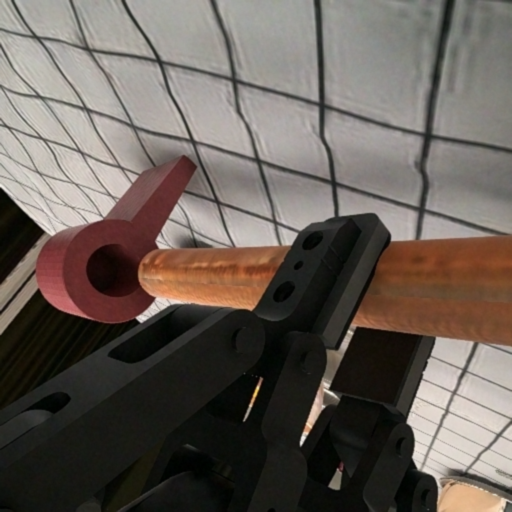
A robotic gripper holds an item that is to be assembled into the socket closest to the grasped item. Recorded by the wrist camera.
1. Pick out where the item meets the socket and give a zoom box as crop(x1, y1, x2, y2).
crop(30, 170, 290, 430)
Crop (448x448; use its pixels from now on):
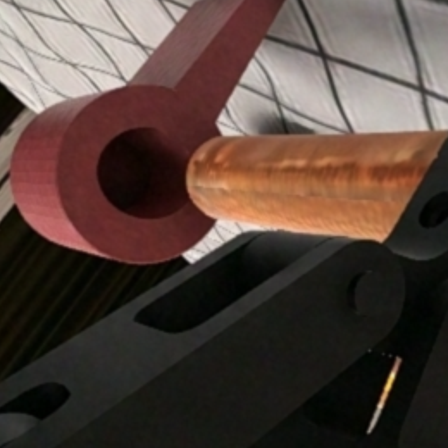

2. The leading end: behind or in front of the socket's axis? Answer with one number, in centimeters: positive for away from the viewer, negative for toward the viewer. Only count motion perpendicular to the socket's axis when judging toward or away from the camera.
1.92

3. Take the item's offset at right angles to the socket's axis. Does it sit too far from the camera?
Yes.

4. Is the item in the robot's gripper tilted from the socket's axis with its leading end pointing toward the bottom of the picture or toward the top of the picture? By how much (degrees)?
0.7° up

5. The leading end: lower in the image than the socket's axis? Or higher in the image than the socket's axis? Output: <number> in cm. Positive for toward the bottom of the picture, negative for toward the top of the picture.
0.07

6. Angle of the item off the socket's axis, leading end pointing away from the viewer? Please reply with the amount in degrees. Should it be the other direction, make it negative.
-2.8
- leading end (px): (226, 177)
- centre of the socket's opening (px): (148, 173)
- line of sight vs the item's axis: 27.4°
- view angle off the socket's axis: 19.7°
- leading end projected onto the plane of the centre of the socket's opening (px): (214, 177)
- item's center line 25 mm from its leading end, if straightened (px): (267, 178)
